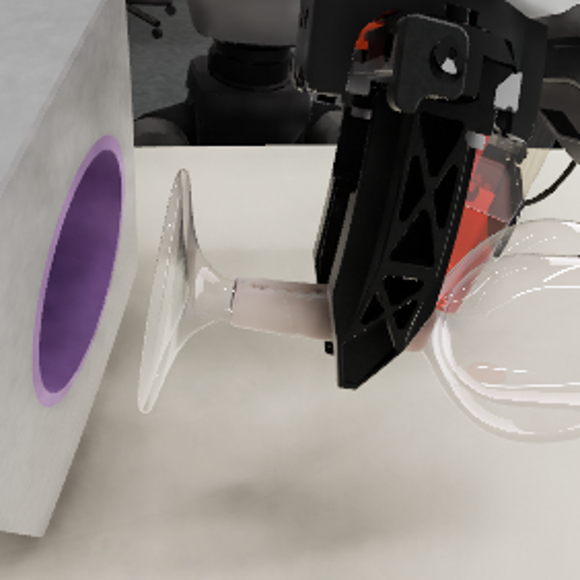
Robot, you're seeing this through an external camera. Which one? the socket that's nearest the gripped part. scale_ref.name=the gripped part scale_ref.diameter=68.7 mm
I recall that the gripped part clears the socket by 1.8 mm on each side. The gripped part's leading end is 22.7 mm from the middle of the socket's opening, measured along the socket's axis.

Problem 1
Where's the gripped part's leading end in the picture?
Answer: (164, 291)
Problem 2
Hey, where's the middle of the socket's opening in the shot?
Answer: (87, 273)
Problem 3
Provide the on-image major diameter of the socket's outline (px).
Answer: 250
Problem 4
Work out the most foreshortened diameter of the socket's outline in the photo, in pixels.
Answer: 60
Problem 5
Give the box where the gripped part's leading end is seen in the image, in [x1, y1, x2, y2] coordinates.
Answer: [137, 169, 182, 412]
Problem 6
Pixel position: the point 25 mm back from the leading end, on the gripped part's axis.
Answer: (251, 303)
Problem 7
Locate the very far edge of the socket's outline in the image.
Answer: (110, 278)
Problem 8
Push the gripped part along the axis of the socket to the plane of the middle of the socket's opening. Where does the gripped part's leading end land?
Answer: (87, 273)
